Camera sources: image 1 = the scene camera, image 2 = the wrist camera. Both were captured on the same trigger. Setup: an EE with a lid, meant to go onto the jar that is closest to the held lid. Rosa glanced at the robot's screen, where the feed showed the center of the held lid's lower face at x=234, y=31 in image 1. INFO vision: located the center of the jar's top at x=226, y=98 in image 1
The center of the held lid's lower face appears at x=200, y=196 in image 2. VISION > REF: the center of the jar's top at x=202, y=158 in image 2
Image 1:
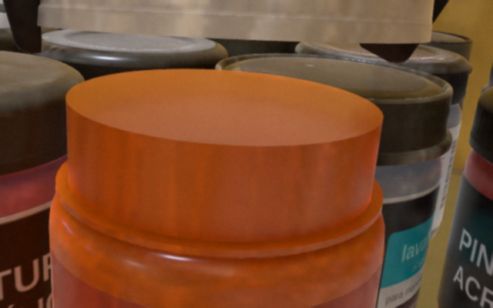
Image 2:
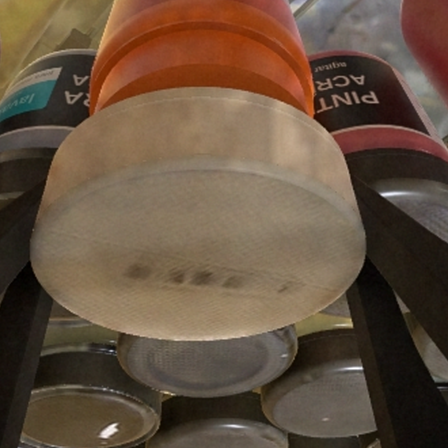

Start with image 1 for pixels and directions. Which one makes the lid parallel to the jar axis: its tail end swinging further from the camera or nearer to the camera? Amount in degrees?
nearer, 5°
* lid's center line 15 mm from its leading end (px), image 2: x=200, y=261
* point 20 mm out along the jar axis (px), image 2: x=203, y=228
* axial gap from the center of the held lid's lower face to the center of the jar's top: 11.7 mm
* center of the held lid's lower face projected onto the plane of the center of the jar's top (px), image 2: x=200, y=158
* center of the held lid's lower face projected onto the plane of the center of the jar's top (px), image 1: x=230, y=98
